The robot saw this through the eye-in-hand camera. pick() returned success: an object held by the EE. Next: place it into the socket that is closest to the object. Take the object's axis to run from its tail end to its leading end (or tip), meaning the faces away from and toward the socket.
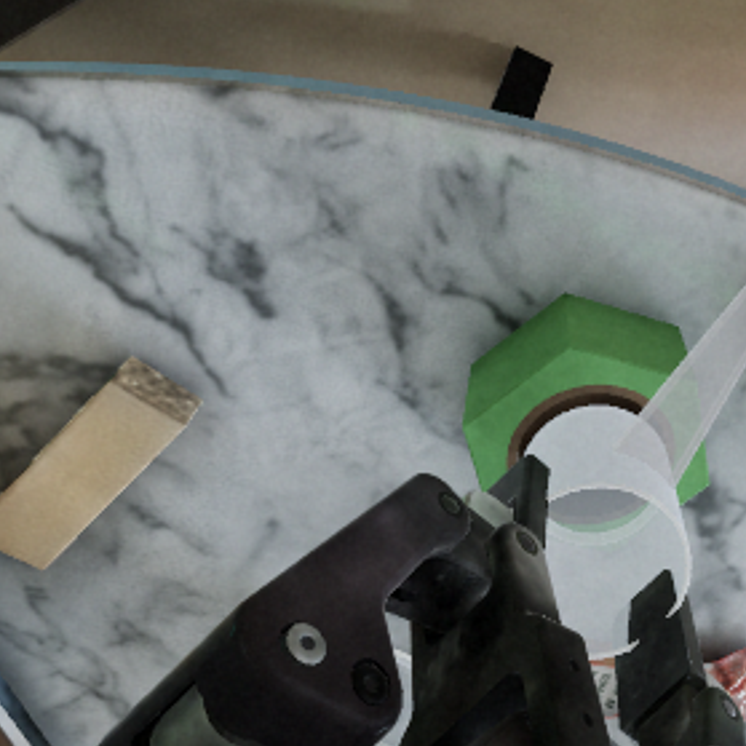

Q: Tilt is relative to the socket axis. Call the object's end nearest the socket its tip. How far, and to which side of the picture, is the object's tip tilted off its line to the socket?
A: 2.4° to the right

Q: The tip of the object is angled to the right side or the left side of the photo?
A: It is angled to the right side.

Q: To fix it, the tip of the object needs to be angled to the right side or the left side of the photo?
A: It needs to be angled to the left side.

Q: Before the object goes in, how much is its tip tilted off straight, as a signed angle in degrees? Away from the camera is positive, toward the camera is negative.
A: +11.4°

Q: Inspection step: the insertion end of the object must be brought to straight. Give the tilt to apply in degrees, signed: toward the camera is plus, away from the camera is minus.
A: 11.4°

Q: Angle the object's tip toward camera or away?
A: toward
